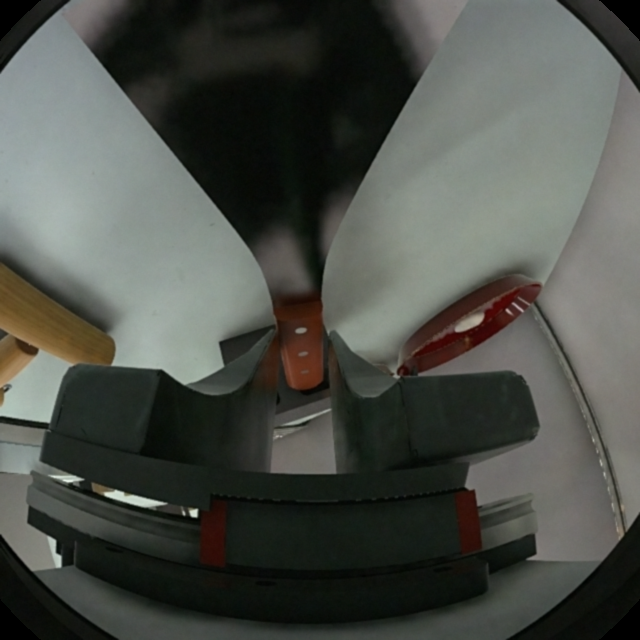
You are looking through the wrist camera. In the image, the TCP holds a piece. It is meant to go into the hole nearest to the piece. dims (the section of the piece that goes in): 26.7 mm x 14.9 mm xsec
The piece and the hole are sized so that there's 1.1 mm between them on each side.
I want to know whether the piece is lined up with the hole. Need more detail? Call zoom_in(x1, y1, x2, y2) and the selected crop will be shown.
zoom_in(250, 320, 370, 440)
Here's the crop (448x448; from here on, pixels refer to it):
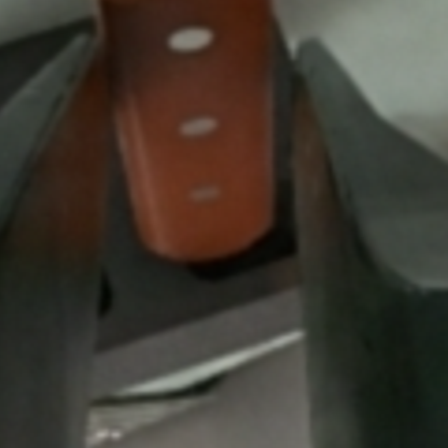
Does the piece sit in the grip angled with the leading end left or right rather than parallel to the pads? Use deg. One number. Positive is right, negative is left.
0
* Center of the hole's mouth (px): (246, 230)
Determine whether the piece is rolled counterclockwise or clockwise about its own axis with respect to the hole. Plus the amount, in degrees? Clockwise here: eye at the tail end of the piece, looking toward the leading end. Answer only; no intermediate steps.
Clockwise, 9°
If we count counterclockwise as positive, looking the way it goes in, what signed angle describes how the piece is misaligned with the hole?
-9°
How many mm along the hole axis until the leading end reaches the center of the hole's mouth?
Can't tell exactly from this far: about 0 to 15 mm. A closer look would settle it.
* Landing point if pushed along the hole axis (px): (205, 228)
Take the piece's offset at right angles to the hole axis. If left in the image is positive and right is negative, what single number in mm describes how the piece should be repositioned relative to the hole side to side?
-9 mm
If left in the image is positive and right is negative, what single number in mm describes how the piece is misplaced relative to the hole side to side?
+9 mm
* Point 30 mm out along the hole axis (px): (247, 185)
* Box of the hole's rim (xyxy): [175, 179, 317, 282]
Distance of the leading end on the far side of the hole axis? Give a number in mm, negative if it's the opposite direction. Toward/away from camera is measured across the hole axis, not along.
1
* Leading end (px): (204, 224)
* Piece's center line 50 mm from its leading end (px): (196, 137)
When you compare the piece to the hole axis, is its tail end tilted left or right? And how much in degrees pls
0°
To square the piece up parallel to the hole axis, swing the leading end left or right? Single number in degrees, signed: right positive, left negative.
0
